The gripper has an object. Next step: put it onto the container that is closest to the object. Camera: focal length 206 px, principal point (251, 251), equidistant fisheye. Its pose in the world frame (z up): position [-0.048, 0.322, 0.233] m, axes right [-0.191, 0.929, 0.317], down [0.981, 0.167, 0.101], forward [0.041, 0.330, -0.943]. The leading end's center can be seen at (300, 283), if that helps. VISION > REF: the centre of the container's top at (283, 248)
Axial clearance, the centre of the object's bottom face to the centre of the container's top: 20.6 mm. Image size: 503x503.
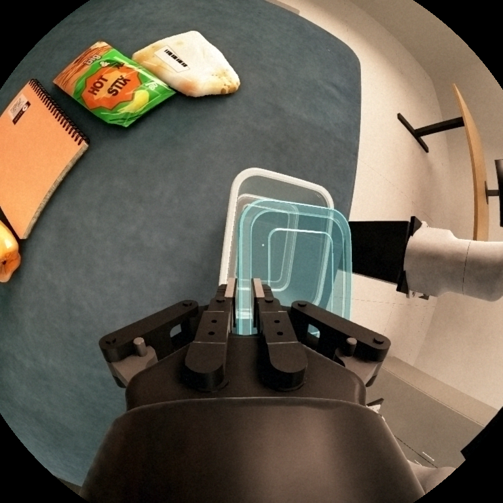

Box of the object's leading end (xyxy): [237, 198, 344, 367]
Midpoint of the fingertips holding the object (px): (244, 293)
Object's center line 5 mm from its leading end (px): (302, 284)
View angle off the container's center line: 28 degrees

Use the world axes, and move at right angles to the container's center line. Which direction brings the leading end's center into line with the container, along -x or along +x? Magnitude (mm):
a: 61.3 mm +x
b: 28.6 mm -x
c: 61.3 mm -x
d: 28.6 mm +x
b

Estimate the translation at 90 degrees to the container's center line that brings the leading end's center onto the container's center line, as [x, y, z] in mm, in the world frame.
[-28.6, -13.2, 0.0]

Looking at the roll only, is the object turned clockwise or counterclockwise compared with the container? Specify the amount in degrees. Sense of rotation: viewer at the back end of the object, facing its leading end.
4 degrees counterclockwise

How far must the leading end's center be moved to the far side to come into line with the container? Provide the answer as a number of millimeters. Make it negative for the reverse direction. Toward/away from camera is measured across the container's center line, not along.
-17.0

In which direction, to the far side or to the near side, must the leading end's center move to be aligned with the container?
Near side

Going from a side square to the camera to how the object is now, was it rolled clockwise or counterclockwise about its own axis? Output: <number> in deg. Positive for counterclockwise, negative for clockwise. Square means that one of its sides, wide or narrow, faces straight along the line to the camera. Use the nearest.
9

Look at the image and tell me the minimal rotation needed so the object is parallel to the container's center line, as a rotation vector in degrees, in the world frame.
[-3, 9, 0]

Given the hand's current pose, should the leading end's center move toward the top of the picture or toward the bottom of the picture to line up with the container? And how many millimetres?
26.6 mm up

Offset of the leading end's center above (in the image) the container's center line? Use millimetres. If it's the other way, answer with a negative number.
-26.6

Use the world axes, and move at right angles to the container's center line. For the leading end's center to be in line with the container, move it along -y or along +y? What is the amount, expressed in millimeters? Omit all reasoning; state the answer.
13.2 mm -y

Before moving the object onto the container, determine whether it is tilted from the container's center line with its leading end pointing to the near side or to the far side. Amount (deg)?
4 degrees to the far side

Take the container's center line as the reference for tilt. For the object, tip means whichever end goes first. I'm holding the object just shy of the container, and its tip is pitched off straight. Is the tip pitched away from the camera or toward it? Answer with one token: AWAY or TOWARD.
AWAY

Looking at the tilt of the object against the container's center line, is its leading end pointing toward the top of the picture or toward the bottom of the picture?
Down
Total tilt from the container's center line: 10 degrees
